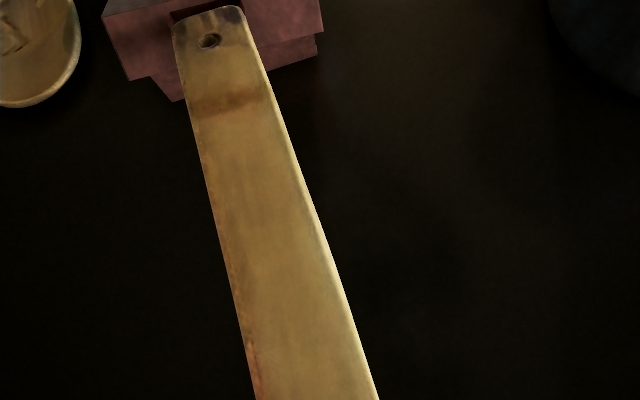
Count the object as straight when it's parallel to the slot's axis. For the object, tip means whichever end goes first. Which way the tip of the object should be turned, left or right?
It should be turned to the right.
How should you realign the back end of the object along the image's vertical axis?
Tilt it up
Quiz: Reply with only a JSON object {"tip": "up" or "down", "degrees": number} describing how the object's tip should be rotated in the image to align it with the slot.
{"tip": "down", "degrees": 17.9}
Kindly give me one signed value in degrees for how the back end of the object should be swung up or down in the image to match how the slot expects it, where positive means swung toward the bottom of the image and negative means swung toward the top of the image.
-17.9°
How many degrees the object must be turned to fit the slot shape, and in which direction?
2.6° clockwise
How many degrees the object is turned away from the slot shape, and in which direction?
2.6° counterclockwise
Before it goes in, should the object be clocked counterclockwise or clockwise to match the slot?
clockwise
